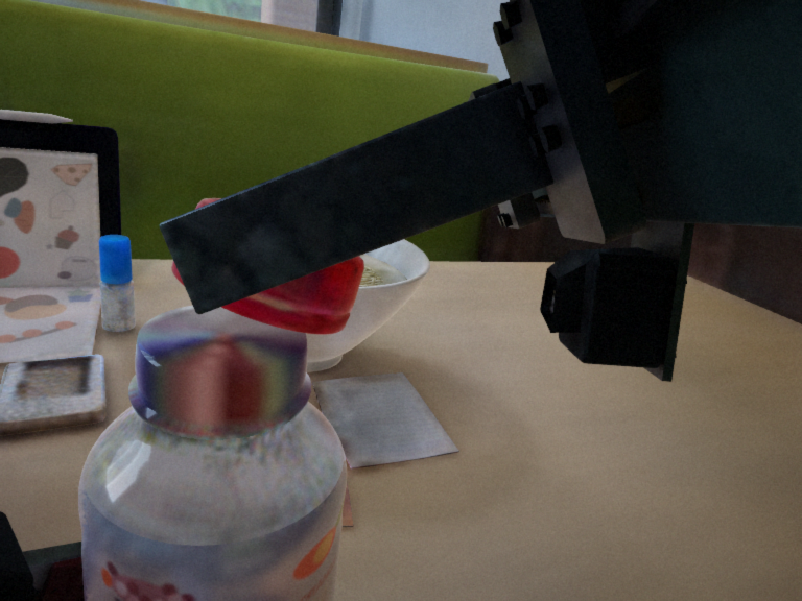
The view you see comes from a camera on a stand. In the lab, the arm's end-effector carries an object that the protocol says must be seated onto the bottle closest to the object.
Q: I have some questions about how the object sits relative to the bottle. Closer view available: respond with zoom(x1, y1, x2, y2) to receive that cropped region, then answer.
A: zoom(0, 140, 380, 520)
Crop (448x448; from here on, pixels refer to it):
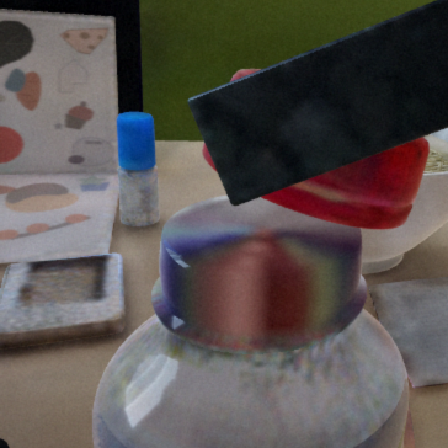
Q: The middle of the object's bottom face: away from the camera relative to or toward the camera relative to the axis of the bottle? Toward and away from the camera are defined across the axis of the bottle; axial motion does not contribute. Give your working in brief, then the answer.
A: Lower end at [308, 184], bottle at [266, 229]
Gap along the axis ≈ 6.3 mm
Pushed straight on, it lands at [306, 214]
Its miss has a component of 16.0 px away from the camera
Scale that way ≈ 2.18 px/mm
Offset = 16.0 / 2.18 = 7.3 mm
Answer: Away
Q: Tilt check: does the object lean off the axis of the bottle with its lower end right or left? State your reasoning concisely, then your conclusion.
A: Lower end at [308, 184]
10 mm back along its center line: [325, 138]
If it were straight, that would be at [310, 136]
The difference has a component of 15.4 px right
At about 5.3 px/mm, that's 15.4 / 5.3 = 2.9 mm
Its back end leans asin(2.9 / 10) = 17° that way, so its lower end points left
Answer: Left
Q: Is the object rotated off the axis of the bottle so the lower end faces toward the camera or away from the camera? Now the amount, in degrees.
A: 7 deg toward
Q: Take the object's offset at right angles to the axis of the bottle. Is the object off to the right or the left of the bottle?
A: It's off to the right.
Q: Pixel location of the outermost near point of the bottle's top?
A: [261, 277]
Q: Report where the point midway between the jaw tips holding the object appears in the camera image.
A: [274, 137]
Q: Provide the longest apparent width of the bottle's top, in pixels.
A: 201
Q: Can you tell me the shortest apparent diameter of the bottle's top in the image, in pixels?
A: 83
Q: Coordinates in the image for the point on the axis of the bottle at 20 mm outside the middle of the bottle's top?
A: [268, 127]
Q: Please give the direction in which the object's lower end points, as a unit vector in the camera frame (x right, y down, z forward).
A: [-0.38, 0.91, 0.16]
